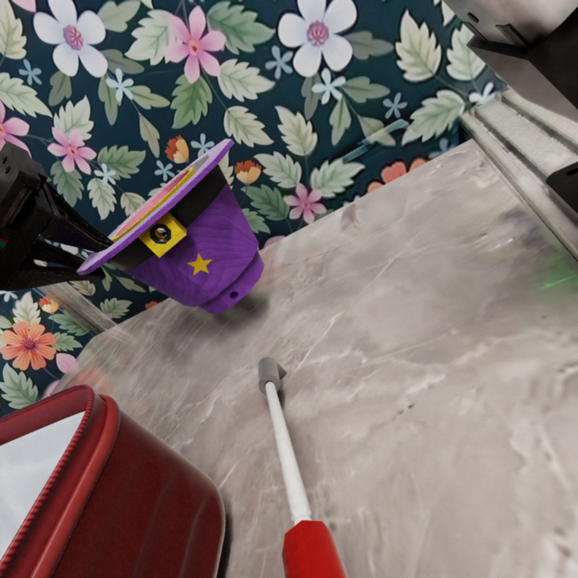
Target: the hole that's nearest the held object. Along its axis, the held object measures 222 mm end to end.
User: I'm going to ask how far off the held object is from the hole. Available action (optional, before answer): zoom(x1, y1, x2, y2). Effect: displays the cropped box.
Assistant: zoom(230, 330, 330, 430)
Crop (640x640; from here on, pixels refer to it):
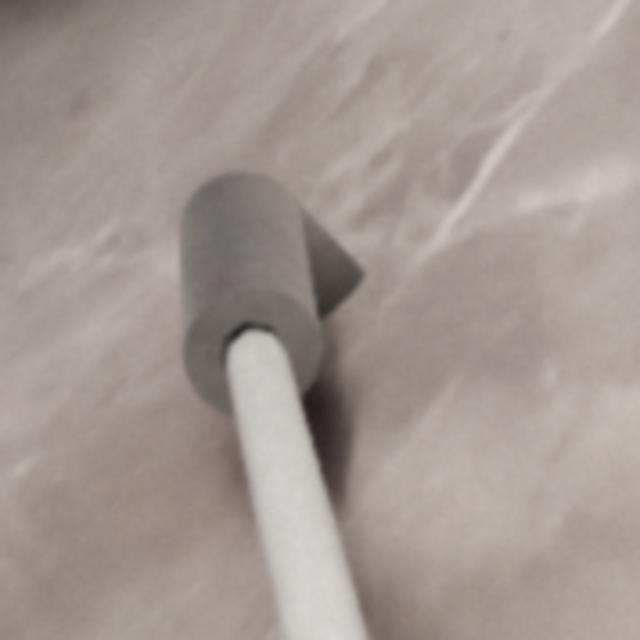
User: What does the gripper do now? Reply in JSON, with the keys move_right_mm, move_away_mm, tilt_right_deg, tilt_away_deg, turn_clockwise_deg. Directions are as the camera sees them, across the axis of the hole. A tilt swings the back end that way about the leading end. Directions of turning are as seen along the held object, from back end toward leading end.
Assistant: {"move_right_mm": 0.0, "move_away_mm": 2.6, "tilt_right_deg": -3, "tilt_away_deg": 7, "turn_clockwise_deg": 0}
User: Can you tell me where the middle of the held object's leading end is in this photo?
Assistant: (250, 338)
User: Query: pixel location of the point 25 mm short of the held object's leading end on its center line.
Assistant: (269, 414)
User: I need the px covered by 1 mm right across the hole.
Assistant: 9.2
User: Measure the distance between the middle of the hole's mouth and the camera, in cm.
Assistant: 26.2 cm
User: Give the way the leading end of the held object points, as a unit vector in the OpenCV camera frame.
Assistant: [-0.13, -0.04, 0.99]
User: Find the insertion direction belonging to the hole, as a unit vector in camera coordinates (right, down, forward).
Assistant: [-0.09, -0.16, 0.98]
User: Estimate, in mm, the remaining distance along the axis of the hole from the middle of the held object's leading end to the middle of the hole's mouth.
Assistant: 2.0 mm
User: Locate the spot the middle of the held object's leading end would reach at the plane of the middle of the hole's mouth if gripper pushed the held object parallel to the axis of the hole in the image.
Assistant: (250, 330)
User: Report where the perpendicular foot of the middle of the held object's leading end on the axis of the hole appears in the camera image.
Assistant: (253, 361)
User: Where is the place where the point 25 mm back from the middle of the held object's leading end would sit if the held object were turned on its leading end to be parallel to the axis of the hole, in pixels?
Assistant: (260, 444)
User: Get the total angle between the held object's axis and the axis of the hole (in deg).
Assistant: 7.0
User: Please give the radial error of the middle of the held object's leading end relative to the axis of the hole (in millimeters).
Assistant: 2.6
